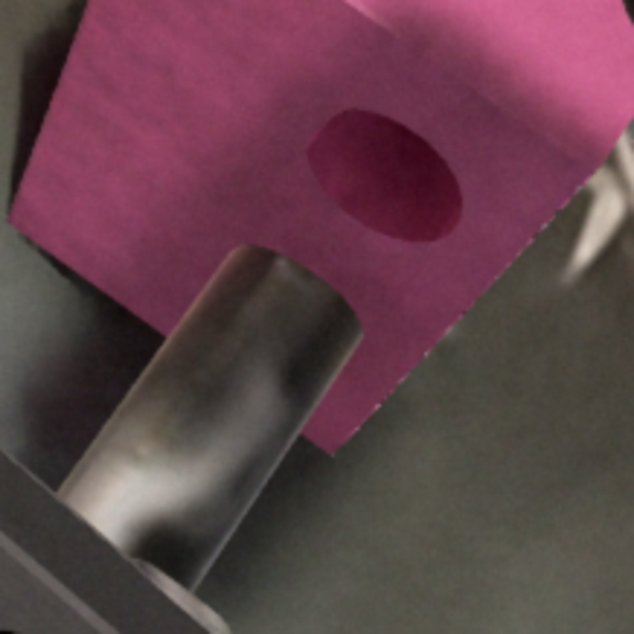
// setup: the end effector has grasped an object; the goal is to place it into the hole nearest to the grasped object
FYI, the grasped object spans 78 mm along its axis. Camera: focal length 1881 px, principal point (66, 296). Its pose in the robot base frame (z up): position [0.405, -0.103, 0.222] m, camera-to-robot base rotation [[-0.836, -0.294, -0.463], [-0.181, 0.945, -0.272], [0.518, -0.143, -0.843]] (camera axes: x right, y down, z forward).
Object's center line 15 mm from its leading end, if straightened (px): (219, 399)
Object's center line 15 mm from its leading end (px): (215, 408)
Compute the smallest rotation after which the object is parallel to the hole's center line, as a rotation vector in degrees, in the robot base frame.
[7, -4, -4]
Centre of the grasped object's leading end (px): (296, 292)
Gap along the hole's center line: 18.0 mm
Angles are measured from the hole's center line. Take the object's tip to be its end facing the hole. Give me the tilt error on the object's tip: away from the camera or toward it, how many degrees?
Toward the camera, 9°
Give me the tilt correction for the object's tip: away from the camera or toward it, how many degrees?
Away from the camera, 9°
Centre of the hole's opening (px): (382, 176)
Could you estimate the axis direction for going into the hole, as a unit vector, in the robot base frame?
[-0.47, -0.88, 0.00]
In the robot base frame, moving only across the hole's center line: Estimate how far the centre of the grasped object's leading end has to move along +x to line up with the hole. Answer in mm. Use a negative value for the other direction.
-0.3
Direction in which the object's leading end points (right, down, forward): [0.57, -0.76, 0.32]
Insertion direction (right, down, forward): [0.56, -0.69, 0.46]
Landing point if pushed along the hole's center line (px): (382, 174)
